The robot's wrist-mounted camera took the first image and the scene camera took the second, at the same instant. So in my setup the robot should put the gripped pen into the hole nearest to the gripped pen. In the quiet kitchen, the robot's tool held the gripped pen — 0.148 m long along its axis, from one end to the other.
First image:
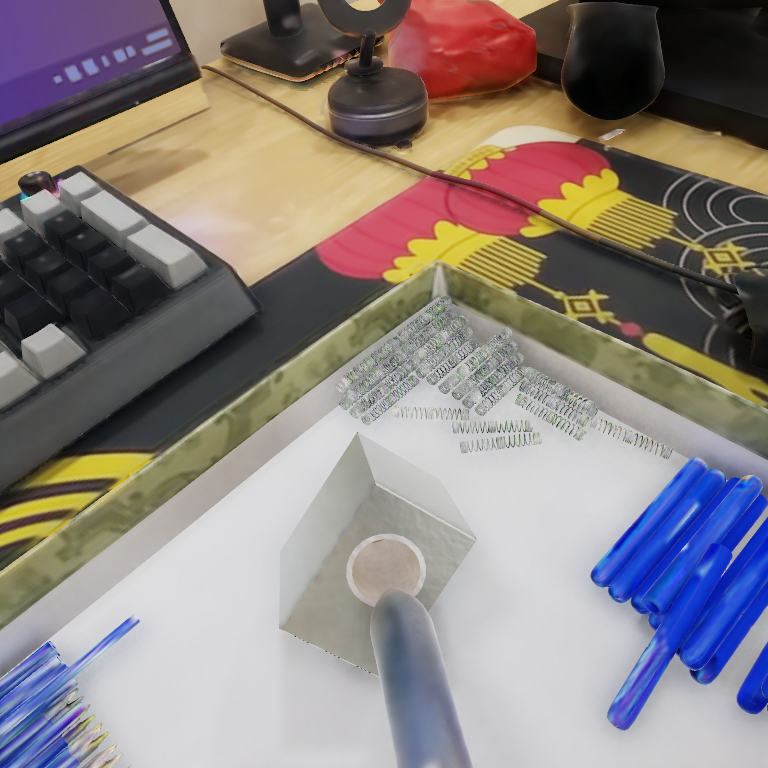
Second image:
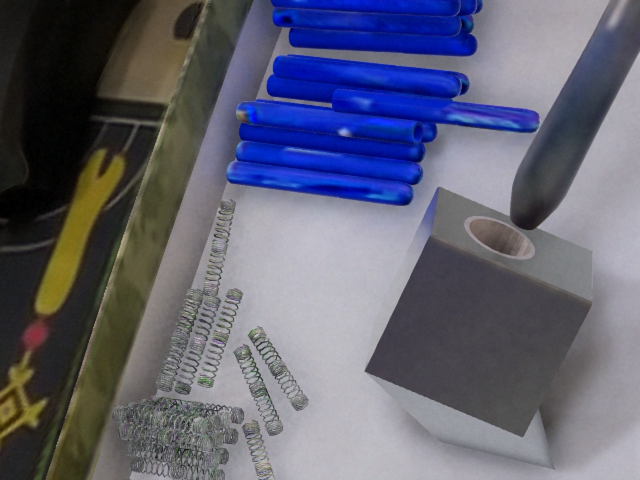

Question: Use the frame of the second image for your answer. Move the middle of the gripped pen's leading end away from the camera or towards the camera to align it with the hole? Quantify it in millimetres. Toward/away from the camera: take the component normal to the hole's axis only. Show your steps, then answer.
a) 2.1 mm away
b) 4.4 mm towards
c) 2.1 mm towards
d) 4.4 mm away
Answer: The second image: leading end at (521, 224), hole at (499, 237)
The first image: leading end at (393, 600), hole at (386, 571)
Let g be the gap along the axis, d the offset away from the second image's camera, and s the offset to the right in the second image
s ≈ 3.1 mm
In the second image it looks 4.9 mm out along the axis: 0.92 g + 0.39 d = 4.9
In the first image it looks -0.2 mm across the axis (right is positive): 0.55 d - 0.84 s = -0.2
Solving: g = 3.5 mm, d = 4.4 mm
Final answer: b
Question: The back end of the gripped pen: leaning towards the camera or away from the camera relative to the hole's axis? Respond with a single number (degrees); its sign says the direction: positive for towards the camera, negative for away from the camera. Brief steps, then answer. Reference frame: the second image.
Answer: If it were straight, the gripped pen would be seen about 68° from end-on
It's seen about 66° from end-on
Its back end leans 68 - 66 = 2° towards the camera, so its leading end points away from the camera
Final answer: 2
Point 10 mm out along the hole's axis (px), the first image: (393, 594)
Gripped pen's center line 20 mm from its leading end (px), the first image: (407, 652)
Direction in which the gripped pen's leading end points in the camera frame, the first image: [-0.12, -0.21, 0.97]
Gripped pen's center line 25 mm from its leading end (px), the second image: (566, 136)
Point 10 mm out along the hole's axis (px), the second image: (517, 202)
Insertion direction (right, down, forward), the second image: [-0.38, 0.83, 0.42]
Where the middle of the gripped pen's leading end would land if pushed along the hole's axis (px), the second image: (515, 236)
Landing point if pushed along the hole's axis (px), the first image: (391, 592)
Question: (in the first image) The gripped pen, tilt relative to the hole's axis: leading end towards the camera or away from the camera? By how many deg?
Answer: 1 deg away
